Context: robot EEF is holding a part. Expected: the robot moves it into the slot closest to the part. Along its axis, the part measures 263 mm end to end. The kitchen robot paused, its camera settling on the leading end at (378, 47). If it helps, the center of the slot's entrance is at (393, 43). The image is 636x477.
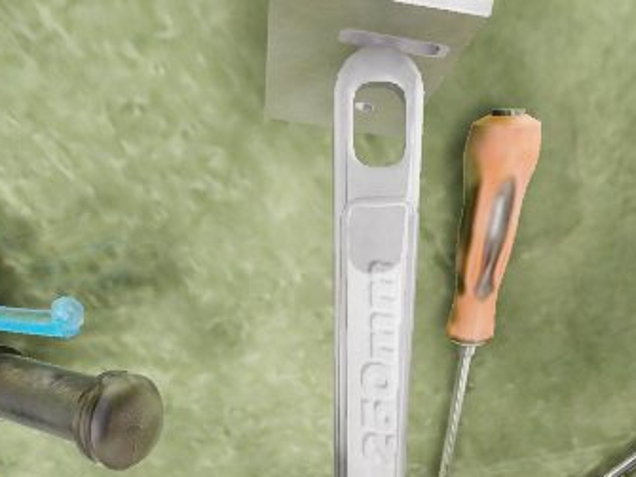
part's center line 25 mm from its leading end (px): (376, 147)
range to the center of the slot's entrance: 19.0 cm
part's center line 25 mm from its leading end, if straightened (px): (364, 148)
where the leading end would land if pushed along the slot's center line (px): (381, 29)
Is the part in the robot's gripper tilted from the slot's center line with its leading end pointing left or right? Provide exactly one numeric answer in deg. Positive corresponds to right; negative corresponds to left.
-7
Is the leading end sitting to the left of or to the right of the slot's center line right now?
left
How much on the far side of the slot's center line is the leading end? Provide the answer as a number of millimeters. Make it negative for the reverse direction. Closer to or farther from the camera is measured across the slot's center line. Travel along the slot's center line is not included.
-6.4
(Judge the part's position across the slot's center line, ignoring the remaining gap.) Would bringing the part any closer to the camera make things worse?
Yes
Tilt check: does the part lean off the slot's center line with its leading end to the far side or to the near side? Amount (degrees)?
far side, 3 deg
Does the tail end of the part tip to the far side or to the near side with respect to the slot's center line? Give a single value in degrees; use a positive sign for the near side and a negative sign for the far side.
3
